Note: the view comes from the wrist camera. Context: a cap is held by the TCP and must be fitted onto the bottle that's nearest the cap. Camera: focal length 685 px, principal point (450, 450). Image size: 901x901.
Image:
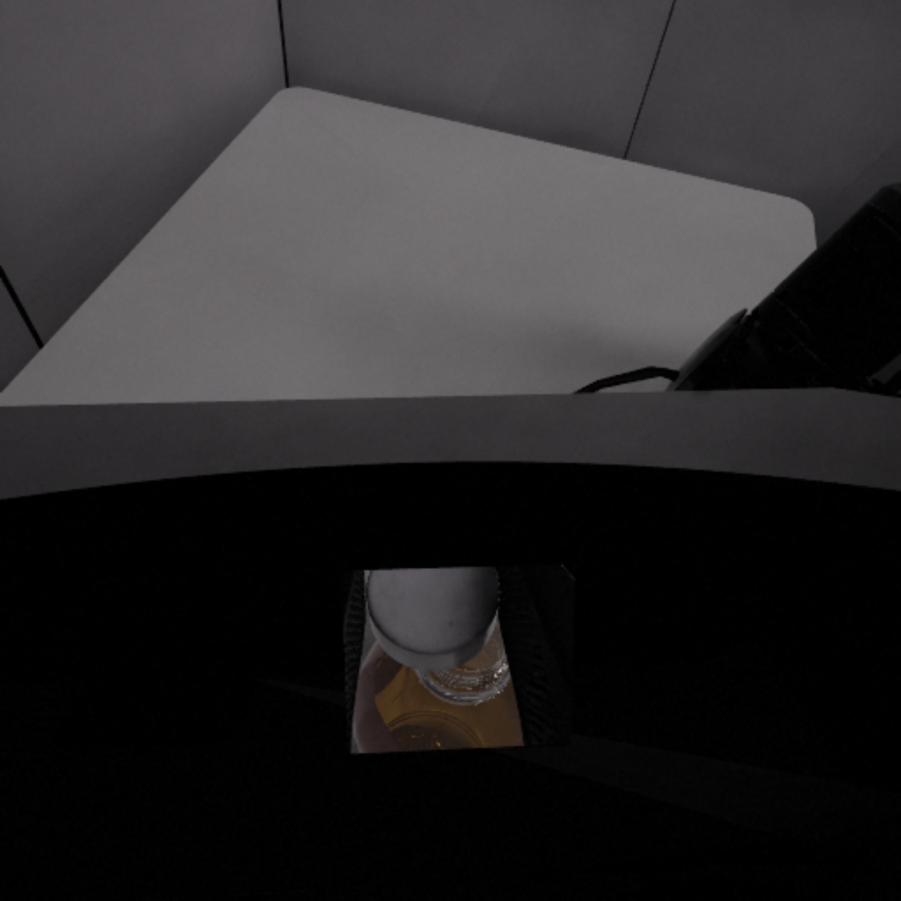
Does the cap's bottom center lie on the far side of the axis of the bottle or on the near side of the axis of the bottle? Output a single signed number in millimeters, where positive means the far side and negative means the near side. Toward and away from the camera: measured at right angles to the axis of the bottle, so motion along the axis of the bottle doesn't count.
-5.6
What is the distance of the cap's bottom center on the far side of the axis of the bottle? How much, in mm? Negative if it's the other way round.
-5.6
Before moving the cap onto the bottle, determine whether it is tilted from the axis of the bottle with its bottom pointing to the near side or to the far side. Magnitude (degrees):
far side, 2°
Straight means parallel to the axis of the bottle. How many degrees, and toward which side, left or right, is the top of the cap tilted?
4 degrees, left
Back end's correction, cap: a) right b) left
a
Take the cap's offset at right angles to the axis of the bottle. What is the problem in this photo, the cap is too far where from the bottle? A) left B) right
A
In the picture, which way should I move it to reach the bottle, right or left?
right
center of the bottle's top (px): (468, 629)
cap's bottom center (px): (433, 608)
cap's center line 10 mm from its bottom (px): (432, 591)
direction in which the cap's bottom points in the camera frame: [-0.02, 0.57, 0.82]
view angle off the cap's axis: 22°
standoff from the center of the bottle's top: 20.6 mm
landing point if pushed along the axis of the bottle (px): (427, 640)
